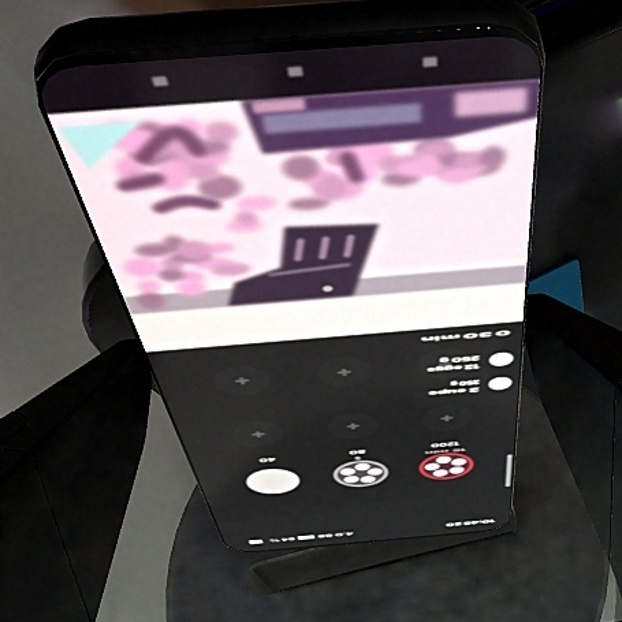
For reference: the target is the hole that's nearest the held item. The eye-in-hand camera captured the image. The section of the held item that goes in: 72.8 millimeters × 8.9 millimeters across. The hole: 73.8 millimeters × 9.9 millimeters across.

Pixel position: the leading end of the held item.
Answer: [368, 529]
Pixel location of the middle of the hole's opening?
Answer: [380, 548]
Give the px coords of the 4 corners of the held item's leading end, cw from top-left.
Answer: [243, 525], [491, 504], [495, 533], [242, 556]
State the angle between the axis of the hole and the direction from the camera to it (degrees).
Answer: 24.8
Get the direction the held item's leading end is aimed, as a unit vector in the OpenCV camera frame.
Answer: [0.02, 0.66, 0.75]
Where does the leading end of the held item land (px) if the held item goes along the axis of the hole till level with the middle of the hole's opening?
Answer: [381, 548]
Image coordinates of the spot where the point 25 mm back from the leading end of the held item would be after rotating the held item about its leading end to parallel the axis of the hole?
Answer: [343, 490]
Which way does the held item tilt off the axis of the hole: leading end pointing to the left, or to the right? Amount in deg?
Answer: 10.0° left
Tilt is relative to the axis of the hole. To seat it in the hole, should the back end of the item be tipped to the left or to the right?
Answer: left
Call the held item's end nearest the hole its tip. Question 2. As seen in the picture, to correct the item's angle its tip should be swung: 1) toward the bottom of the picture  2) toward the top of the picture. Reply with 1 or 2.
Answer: 2
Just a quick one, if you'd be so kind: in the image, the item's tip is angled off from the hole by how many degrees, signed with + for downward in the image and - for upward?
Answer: +2.9°
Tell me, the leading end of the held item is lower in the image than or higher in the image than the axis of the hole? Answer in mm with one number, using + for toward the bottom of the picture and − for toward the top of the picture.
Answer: 0
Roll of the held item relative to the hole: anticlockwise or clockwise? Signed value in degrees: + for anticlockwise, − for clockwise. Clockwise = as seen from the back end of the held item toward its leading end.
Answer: -5.1
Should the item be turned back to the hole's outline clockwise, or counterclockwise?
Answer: counterclockwise
